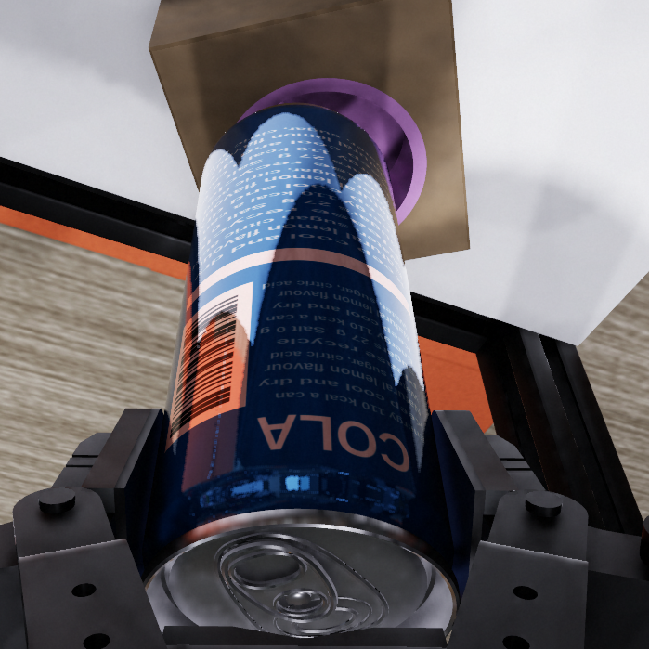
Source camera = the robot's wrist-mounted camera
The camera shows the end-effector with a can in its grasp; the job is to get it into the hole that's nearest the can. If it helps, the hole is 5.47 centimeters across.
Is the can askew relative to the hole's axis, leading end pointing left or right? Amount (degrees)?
Right, 1°

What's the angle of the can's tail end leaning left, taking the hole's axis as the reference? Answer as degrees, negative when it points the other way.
+1

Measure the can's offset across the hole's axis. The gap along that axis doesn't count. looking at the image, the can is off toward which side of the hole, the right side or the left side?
the left side

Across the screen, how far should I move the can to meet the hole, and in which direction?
8.3 mm to the right

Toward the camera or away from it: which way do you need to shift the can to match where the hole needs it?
Away

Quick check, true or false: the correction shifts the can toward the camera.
False

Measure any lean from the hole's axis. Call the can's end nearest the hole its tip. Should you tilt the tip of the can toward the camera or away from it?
toward

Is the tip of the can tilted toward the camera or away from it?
away
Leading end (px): [295, 177]
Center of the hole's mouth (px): [323, 174]
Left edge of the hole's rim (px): [234, 180]
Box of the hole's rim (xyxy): [234, 91, 413, 245]
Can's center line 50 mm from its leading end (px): [296, 287]
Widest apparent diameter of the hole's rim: 179 px
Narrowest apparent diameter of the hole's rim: 153 px
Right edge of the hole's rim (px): [413, 168]
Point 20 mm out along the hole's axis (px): [326, 212]
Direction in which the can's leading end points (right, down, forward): [0.00, -0.67, 0.74]
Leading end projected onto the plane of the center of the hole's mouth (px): [294, 150]
